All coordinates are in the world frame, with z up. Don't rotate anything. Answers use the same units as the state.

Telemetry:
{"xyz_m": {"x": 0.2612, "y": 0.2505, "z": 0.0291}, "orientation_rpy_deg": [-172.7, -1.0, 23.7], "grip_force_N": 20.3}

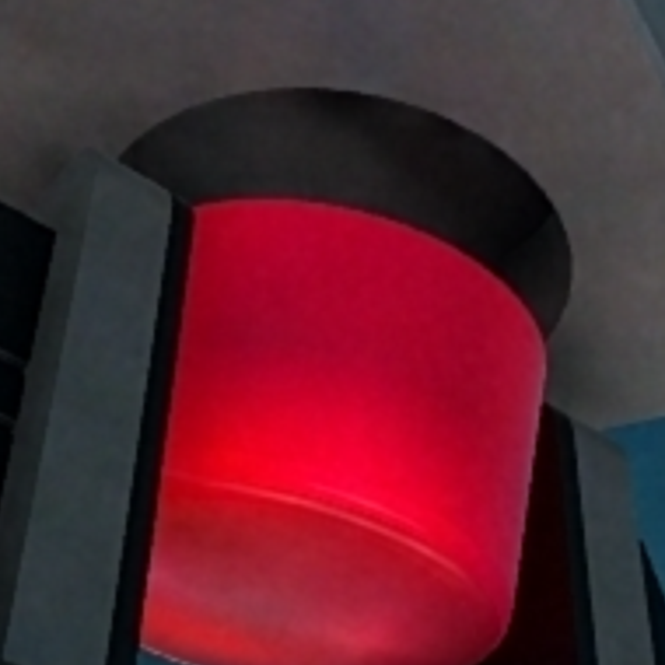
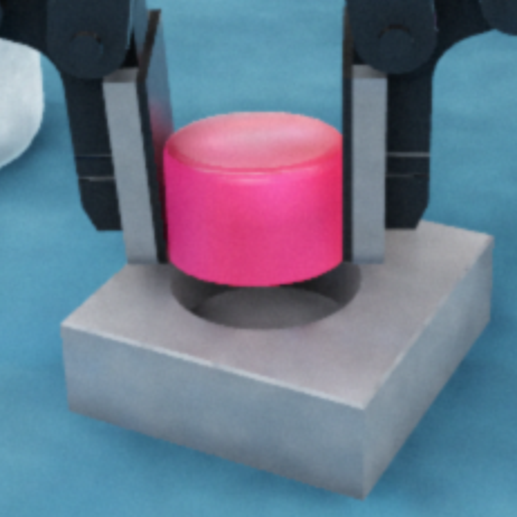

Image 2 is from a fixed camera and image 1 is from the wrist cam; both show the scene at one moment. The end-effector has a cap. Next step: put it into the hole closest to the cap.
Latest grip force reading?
20.3 N
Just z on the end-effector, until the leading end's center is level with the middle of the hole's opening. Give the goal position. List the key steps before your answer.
Now at {"x": 0.2612, "y": 0.2505, "z": 0.0291}
Move by {"x": 0.0000, "y": 0.0000, "z": -0.0045}
x: 0.2612 + 0.0000 = 0.2612
y: 0.2505 + 0.0000 = 0.2505
z: 0.0291 - 0.0045 = 0.0246
=> {"x": 0.2612, "y": 0.2505, "z": 0.0246}
